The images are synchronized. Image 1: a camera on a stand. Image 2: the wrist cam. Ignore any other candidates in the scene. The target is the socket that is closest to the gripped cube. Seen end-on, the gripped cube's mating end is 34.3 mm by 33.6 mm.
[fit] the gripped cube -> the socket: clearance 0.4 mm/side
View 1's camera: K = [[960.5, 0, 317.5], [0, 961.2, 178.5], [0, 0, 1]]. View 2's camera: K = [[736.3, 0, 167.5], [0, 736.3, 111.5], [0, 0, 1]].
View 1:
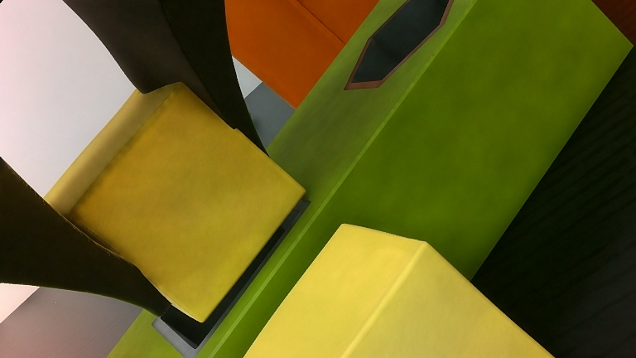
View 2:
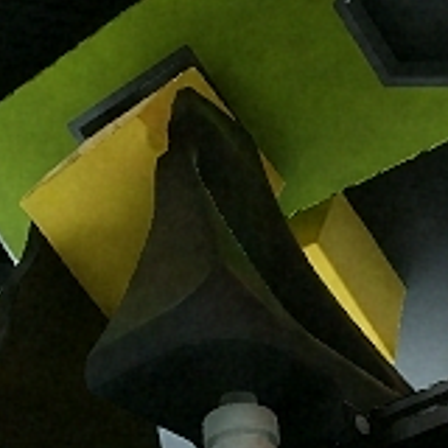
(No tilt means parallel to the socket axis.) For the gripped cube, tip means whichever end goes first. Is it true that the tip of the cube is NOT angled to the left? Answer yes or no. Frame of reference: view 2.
no

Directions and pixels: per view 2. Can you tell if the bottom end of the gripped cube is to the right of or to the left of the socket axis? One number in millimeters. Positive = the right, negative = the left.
4

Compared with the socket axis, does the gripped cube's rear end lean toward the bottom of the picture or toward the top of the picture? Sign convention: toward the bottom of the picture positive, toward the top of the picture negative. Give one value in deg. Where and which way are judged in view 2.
1.8

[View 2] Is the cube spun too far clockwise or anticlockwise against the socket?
anticlockwise

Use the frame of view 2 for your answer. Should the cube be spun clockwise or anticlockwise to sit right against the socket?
clockwise

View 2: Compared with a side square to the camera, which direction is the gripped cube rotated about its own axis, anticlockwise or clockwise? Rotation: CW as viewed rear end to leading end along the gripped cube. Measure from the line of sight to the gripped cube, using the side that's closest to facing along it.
clockwise

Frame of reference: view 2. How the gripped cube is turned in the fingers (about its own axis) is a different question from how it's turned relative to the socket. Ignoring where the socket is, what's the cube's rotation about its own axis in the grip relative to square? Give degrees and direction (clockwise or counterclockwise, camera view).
1.8° clockwise
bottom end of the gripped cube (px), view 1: [228, 246]
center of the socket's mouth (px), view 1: [225, 267]
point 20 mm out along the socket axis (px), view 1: [154, 212]
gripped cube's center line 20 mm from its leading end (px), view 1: [160, 187]
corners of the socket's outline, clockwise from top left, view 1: [250, 197], [300, 210], [195, 351], [159, 317]
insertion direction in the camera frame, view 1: [0.72, 0.61, 0.32]
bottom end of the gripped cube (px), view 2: [182, 160]
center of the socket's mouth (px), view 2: [170, 155]
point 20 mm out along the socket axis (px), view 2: [135, 187]
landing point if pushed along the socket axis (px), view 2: [187, 156]
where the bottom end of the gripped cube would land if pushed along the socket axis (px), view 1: [238, 254]

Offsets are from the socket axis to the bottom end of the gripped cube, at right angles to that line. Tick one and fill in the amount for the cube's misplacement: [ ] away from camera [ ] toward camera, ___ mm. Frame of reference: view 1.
Toward camera, 2 mm

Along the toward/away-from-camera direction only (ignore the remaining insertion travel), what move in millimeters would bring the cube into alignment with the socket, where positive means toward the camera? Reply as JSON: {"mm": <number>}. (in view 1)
{"mm": -2}
